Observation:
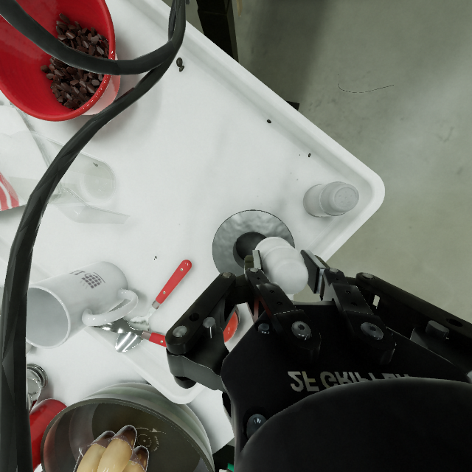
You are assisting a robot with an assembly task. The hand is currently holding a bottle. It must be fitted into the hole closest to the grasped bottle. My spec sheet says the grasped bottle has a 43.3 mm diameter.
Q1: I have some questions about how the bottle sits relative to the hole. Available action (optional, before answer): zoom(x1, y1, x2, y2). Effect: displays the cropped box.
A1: zoom(210, 190, 360, 340)
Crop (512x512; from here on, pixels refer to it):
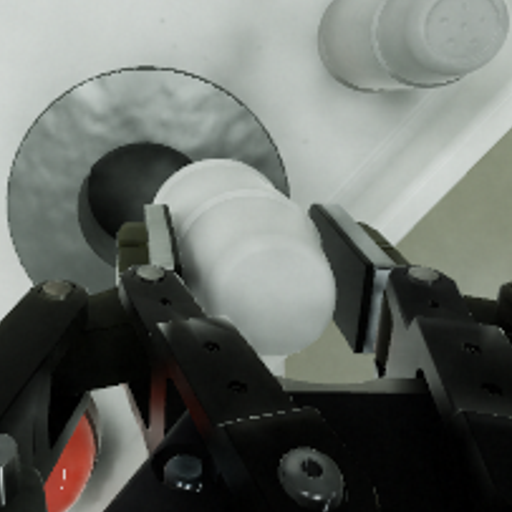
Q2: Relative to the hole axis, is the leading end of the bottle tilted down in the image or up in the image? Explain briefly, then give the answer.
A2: Leading end at [216, 225]
50 mm back along its center line: [253, 272]
If it were straight, that would be at [235, 279]
The difference has a component of 7.6 px up in the image
At about 3.99 px/mm, that's 7.6 / 3.99 = 1.9 mm
Its tail end leans asin(1.9 / 50) = 2° that way, so its leading end points down in the image
Final answer: down
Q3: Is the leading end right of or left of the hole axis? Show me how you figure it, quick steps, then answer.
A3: Leading end at [216, 225], hole at [144, 209]
Gap along the axis ≈ 12.2 mm
Pushed straight in, it lands at [212, 215]
Its miss has a component of 68.0 px right
Scale that way ≈ 2.95 px/mm
Offset = 68.0 / 2.95 = 23.1 mm
Final answer: right
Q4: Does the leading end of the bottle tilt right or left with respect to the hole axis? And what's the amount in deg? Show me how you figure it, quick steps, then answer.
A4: Leading end at [216, 225]
50 mm back along its center line: [253, 272]
If it were straight, that would be at [235, 279]
The difference has a component of 17.0 px right
At about 4.25 px/mm, that's 17.0 / 4.25 = 4.0 mm
Its tail end leans asin(4.0 / 50) = 5° that way, so its leading end points left
Final answer: left, 5°
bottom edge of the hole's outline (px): [143, 275]
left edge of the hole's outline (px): [77, 208]
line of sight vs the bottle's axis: 16°
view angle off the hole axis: 14°
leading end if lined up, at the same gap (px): [144, 218]
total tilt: 5°
